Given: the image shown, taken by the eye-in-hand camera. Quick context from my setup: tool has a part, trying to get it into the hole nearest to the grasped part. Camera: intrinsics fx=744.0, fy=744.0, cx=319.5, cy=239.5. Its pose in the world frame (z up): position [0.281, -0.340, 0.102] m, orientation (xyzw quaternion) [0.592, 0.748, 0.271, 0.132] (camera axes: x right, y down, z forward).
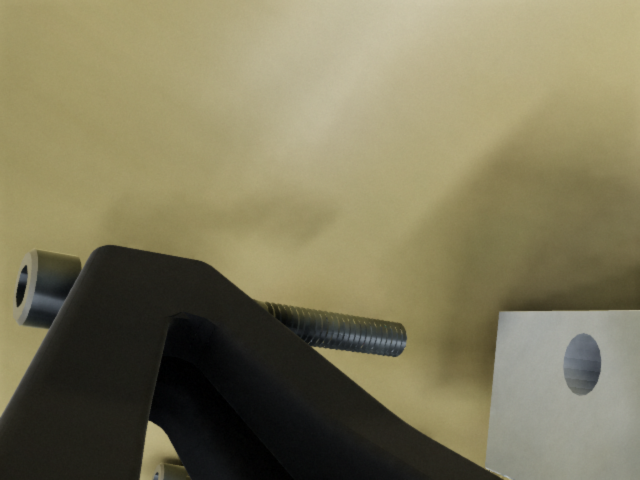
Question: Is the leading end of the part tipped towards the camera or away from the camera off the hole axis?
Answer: away
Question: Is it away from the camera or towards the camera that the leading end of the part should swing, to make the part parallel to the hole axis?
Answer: towards
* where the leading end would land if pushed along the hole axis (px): (573, 362)
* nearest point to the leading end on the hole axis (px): (403, 341)
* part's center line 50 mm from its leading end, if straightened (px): (30, 292)
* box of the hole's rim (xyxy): [563, 333, 600, 395]
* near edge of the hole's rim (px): (601, 366)
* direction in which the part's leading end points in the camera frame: [0.83, 0.18, 0.53]
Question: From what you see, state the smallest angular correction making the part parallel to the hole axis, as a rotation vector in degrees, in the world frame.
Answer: [13, 0, 12]
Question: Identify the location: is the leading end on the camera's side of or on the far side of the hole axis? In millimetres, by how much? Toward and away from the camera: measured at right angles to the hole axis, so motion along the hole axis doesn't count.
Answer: far side, 2.1 mm
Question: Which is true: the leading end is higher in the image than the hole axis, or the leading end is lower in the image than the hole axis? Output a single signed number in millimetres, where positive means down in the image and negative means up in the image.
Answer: -0.1
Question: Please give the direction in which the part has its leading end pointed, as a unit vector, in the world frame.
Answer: [0.20, 0.95, -0.23]
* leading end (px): (398, 340)
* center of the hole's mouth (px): (581, 364)
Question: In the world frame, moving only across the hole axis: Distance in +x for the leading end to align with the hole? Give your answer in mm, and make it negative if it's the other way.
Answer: -1.2
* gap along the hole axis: 28.8 mm
